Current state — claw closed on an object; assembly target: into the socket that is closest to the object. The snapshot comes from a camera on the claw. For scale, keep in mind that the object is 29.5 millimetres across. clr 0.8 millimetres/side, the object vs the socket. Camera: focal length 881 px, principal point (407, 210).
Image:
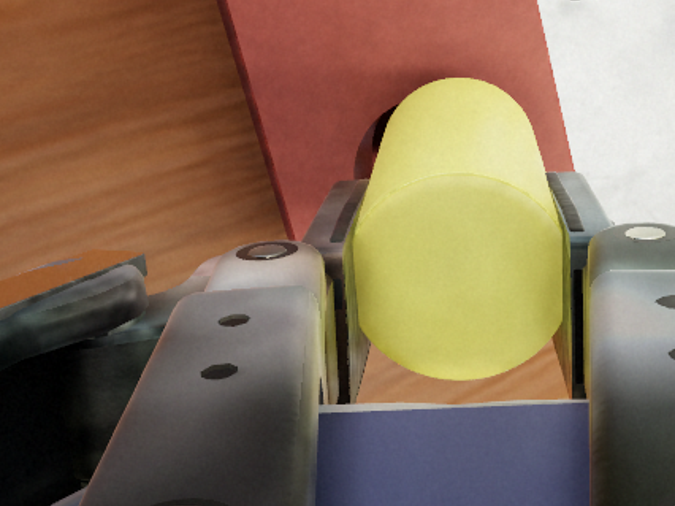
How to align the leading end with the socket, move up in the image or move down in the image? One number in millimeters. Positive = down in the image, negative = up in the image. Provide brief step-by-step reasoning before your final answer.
Leading end at (458, 153), socket at (431, 175)
Gap along the axis ≈ 3.9 mm
Pushed straight in, it lands at (458, 150)
Its miss has a component of 25.3 px up in the image
Scale that way ≈ 5.01 px/mm
Offset = 25.3 / 5.01 = 5.0 mm
Final answer: 5.0
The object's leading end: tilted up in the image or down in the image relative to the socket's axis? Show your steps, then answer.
Leading end at (458, 153)
50 mm back along its center line: (458, 253)
If it were straight, that would be at (456, 206)
The difference has a component of 47.9 px down in the image
At about 7.05 px/mm, that's 47.9 / 7.05 = 6.8 mm
Its back end leans asin(6.8 / 50) = 8° that way, so its leading end points up in the image
Final answer: Up
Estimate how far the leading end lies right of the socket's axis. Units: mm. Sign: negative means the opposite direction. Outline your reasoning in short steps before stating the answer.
Leading end at (458, 153), socket at (431, 175)
Gap along the axis ≈ 3.9 mm
Pushed straight in, it lands at (458, 150)
Its miss has a component of 26.7 px right
Scale that way ≈ 5.07 px/mm
Offset = 26.7 / 5.07 = 5.3 mm
Final answer: 5.3
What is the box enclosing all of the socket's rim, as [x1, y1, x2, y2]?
[353, 96, 510, 251]
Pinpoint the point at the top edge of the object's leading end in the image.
(459, 77)
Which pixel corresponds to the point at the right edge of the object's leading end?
(535, 154)
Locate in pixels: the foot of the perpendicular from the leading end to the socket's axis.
(431, 179)
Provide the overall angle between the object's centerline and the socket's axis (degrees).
8°
